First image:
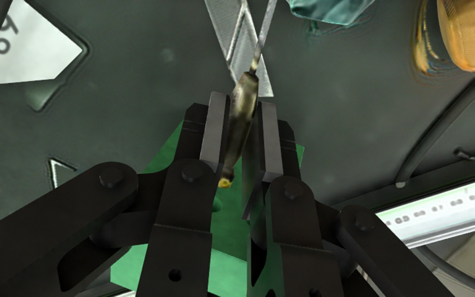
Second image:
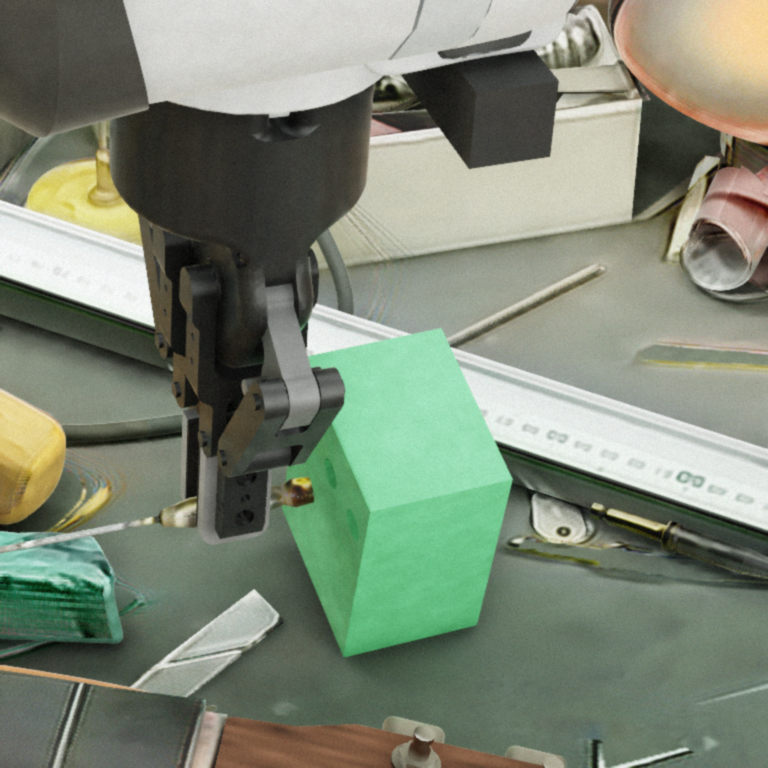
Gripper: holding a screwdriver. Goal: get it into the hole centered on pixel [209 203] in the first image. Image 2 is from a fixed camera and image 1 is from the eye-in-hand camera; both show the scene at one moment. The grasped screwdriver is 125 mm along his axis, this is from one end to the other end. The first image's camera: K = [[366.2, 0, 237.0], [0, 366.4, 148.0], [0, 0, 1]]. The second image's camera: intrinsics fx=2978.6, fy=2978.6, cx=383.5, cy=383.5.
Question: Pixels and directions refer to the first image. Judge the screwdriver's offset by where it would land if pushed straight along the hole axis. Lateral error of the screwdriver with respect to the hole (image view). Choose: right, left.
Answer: Right
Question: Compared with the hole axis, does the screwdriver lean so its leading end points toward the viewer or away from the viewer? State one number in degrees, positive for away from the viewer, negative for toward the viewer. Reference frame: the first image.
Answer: 2
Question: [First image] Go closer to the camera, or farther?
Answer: Closer.
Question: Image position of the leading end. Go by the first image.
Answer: (220, 182)
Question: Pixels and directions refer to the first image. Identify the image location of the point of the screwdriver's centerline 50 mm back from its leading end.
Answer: (250, 76)
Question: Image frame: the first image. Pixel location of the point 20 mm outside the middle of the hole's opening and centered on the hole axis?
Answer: (219, 166)
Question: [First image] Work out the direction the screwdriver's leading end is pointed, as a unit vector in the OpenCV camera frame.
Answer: [-0.22, 0.74, 0.64]
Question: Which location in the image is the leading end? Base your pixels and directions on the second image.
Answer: (312, 489)
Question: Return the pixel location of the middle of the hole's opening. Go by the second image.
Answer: (330, 473)
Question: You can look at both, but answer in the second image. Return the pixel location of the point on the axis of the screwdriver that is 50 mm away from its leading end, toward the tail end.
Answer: (162, 518)
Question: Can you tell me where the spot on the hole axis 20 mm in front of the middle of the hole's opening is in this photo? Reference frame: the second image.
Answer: (271, 486)
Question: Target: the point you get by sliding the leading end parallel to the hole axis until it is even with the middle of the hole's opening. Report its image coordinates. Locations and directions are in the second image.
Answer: (327, 486)
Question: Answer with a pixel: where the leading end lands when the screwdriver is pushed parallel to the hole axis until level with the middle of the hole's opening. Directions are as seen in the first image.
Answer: (218, 190)
